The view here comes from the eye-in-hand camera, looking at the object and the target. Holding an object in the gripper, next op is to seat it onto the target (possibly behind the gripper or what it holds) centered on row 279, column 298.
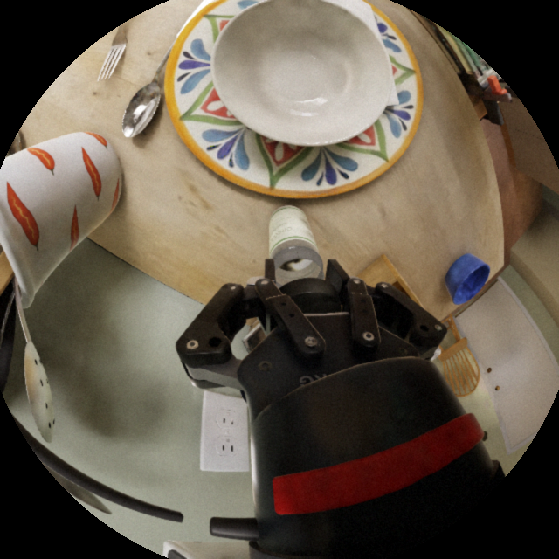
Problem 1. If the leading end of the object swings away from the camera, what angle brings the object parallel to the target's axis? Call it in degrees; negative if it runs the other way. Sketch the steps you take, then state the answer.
If it were straight, the object would be seen about 48° from end-on
It's seen about 50° from end-on
Its back end leans 50 - 48 = 2° away from the camera, so its leading end points towards the camera
Final answer: 2
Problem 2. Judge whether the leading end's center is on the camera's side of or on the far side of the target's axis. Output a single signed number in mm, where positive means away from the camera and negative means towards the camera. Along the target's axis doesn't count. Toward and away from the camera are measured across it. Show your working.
Leading end at (305, 301), target at (298, 279)
Gap along the axis ≈ 21.6 mm
Pushed straight on, it lands at (301, 282)
Its miss has a component of 4.3 px away from the camera
Scale that way ≈ 0.9 px/mm
Offset = 4.3 / 0.9 = 4.8 mm
Final answer: 4.8
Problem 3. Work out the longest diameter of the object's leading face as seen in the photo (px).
67 px
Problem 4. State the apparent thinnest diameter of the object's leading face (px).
43 px
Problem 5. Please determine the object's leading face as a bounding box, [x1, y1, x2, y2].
[271, 277, 337, 321]
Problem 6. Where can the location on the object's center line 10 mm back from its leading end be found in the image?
(307, 312)
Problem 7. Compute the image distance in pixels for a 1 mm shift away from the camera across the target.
0.9
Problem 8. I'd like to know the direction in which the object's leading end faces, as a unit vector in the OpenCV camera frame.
[-0.06, -0.68, 0.73]
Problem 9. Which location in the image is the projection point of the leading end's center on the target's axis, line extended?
(301, 298)
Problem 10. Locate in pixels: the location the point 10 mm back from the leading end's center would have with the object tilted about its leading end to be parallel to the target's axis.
(307, 312)
